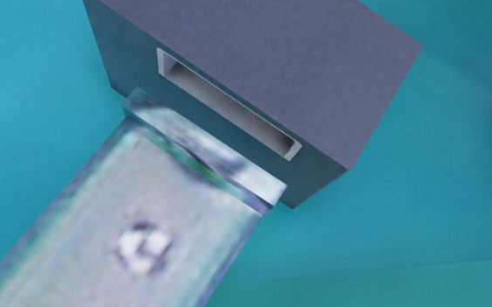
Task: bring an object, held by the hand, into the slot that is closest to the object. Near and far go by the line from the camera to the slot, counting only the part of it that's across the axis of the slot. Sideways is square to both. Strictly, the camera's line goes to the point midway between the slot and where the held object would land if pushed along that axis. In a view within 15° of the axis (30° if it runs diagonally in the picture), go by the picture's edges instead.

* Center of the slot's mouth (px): (227, 107)
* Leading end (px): (211, 144)
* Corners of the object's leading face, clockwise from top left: (137, 84), (288, 184), (277, 196), (143, 107)
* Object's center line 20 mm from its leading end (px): (156, 217)
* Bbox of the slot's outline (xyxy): [162, 51, 296, 157]
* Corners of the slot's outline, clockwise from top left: (162, 51), (296, 141), (284, 157), (164, 75)
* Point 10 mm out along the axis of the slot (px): (204, 136)
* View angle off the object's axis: 76°
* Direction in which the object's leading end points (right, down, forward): [0.50, -0.76, 0.41]
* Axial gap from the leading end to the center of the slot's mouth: 13.6 mm
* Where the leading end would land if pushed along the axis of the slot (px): (244, 100)

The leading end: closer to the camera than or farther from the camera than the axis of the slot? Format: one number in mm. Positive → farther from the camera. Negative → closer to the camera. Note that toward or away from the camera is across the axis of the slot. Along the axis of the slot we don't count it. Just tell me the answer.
-11.3

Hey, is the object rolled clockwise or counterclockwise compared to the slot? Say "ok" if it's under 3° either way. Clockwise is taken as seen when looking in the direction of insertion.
ok

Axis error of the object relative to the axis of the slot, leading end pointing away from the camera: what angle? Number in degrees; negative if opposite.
-1

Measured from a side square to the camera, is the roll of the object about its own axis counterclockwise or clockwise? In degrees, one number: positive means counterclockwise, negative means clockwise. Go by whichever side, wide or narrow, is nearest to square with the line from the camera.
8

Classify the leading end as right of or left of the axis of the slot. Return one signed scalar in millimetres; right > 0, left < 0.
2.5

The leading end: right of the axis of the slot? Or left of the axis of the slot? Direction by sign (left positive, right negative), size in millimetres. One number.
-2.5
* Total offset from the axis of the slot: 11.6 mm
